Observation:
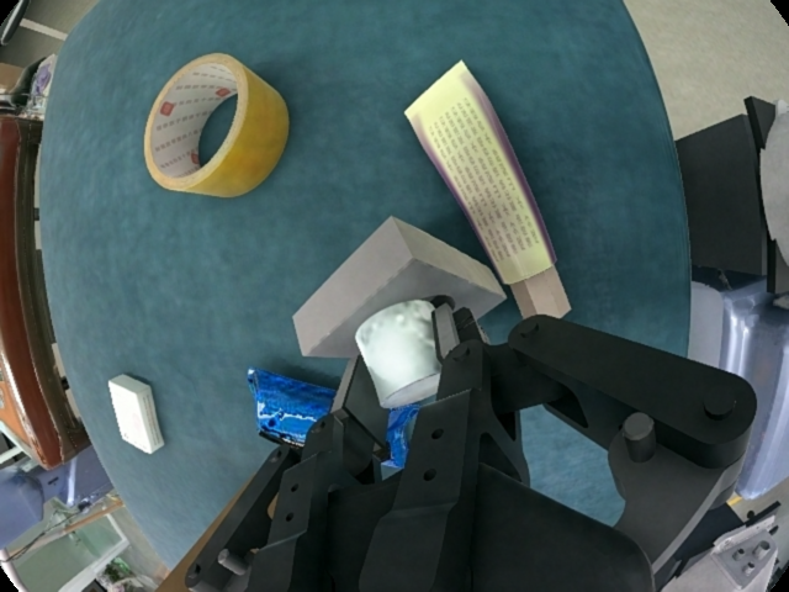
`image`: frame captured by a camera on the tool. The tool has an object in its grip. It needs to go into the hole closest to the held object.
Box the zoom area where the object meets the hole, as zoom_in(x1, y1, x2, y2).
zoom_in(290, 210, 540, 460)
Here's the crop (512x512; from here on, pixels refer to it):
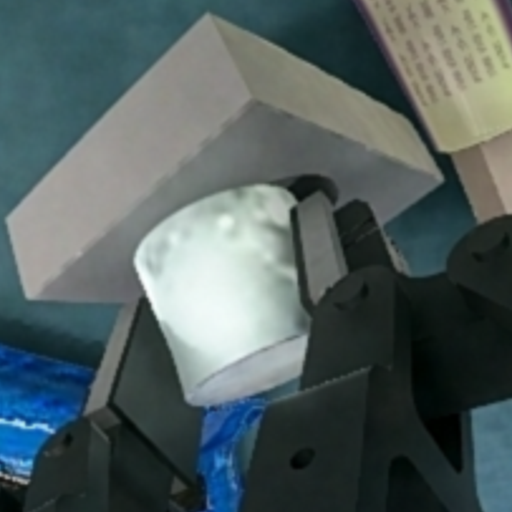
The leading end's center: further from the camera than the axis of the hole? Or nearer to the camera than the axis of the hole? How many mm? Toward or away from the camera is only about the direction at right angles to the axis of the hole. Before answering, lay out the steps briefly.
Leading end at (216, 234), hole at (261, 225)
Gap along the axis ≈ 0.3 mm
Pushed straight in, it lands at (215, 233)
Its miss has a component of 11.2 px nearer to the camera
Scale that way ≈ 1.93 px/mm
Offset = 11.2 / 1.93 = 5.8 mm
Final answer: Nearer, 5.8 mm
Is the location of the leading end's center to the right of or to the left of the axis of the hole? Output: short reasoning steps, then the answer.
Leading end at (216, 234), hole at (261, 225)
Gap along the axis ≈ 0.3 mm
Pushed straight in, it lands at (215, 233)
Its miss has a component of 44.7 px to the left
Scale that way ≈ 4.91 px/mm
Offset = 44.7 / 4.91 = 9.1 mm
Final answer: Left
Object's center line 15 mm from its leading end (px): (244, 300)
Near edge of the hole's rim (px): (248, 189)
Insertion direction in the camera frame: [-0.35, -0.81, 0.47]
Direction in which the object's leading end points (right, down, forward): [-0.36, -0.80, 0.48]
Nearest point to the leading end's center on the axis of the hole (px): (261, 226)
